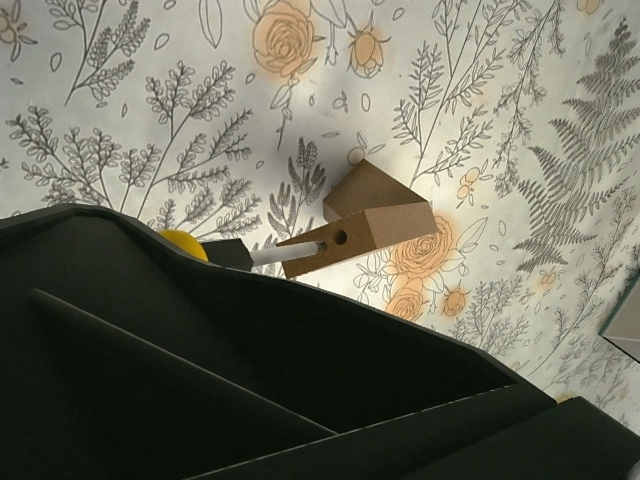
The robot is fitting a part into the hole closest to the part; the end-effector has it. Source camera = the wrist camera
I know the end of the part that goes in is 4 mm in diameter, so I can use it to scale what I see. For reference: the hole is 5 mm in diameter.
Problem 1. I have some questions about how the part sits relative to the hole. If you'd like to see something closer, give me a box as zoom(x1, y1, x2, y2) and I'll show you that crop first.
zoom(270, 190, 370, 290)
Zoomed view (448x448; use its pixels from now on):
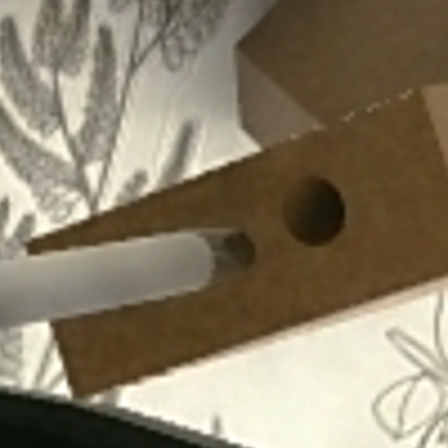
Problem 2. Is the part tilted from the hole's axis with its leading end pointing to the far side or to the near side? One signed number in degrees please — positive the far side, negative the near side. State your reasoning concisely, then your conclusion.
If it were straight, the part would be seen about 30° from end-on
It's seen about 29° from end-on
Its back end leans 30 - 29 = 1° to the near side, so its leading end points to the far side
Final answer: +1
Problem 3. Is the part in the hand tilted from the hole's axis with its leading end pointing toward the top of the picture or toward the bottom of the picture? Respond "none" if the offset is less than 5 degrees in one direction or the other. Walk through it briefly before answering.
Leading end at (251, 250)
30 mm back along its center line: (4, 294)
If it were straight, that would be at (1, 307)
The difference has a component of 11.8 px toward the top of the picture
At about 16.98 px/mm, that's 11.8 / 16.98 = 0.7 mm
Its back end leans asin(0.7 / 30) = 1° that way, so its leading end points toward the bottom of the picture
Final answer: none
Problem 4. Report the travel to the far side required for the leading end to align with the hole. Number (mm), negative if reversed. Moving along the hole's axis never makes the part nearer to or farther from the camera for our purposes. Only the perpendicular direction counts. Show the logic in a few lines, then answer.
Leading end at (251, 250), hole at (313, 211)
Gap along the axis ≈ 3.2 mm
Pushed straight in, it lands at (273, 244)
Its miss has a component of 46.2 px to the far side
Scale that way ≈ 12.36 px/mm
Offset = 46.2 / 12.36 = 3.7 mm
Final answer: -3.7
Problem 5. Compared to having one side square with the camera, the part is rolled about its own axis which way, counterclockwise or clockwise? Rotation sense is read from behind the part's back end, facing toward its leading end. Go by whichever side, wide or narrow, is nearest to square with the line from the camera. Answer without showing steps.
Counterclockwise
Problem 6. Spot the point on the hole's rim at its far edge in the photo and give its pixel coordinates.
(282, 218)
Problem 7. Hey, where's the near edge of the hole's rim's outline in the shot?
(344, 204)
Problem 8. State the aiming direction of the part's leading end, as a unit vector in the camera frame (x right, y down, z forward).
[0.49, -0.08, 0.87]
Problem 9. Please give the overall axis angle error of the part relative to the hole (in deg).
2 degrees
